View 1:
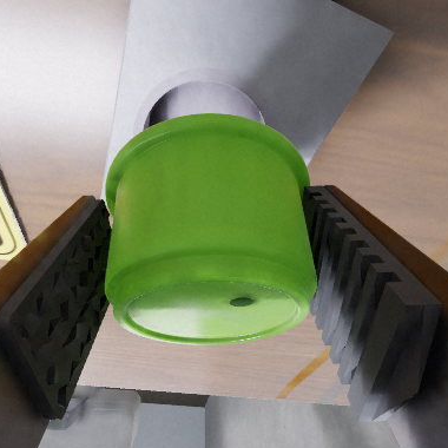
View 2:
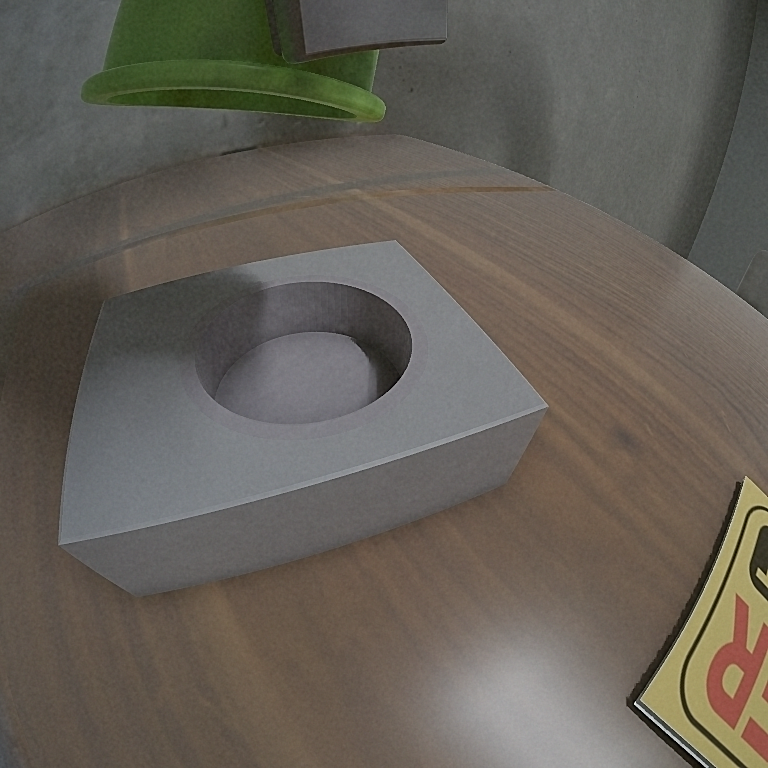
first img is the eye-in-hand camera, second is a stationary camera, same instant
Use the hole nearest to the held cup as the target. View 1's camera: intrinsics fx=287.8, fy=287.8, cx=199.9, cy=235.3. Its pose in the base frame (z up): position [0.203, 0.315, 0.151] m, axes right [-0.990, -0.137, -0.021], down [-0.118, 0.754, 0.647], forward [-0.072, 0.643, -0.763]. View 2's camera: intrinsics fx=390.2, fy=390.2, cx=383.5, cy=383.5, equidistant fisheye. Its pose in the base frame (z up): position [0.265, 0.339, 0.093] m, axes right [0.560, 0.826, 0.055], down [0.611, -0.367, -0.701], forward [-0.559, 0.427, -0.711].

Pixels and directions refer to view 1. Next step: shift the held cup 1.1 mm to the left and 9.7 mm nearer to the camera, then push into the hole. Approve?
Not yet. That move goes the wrong way. Swing the held cup's tail end 15° nearer to the camera, pivoting on its leading end. Shift the held cup 1.1 mm to the left and 9.7 mm further from the camera. Then push it straight in.
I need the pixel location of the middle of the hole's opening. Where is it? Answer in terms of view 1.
(204, 148)
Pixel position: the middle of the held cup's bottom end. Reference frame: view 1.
(207, 201)
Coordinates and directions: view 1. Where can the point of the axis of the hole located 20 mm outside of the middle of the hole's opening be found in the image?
(203, 171)
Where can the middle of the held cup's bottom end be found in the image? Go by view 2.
(232, 102)
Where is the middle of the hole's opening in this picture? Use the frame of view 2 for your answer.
(301, 337)
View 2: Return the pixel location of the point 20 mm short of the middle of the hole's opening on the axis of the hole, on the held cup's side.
(295, 263)
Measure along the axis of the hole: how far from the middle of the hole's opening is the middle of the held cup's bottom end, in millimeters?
54.7 mm
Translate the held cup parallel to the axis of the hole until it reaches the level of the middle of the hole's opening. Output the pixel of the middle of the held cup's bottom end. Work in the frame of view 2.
(264, 352)
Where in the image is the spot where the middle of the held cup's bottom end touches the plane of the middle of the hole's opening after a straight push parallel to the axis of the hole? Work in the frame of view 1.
(207, 125)
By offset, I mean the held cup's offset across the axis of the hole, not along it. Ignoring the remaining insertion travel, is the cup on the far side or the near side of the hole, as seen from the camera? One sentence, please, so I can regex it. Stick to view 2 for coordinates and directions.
It is on the near side.
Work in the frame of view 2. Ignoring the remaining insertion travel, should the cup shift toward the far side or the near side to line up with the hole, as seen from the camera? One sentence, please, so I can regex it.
It should shift toward the far side.
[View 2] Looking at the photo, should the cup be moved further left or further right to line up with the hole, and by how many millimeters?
Further right, 9.3 mm
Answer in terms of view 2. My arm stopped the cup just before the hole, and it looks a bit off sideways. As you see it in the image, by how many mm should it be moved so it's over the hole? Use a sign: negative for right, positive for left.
-9.3 mm
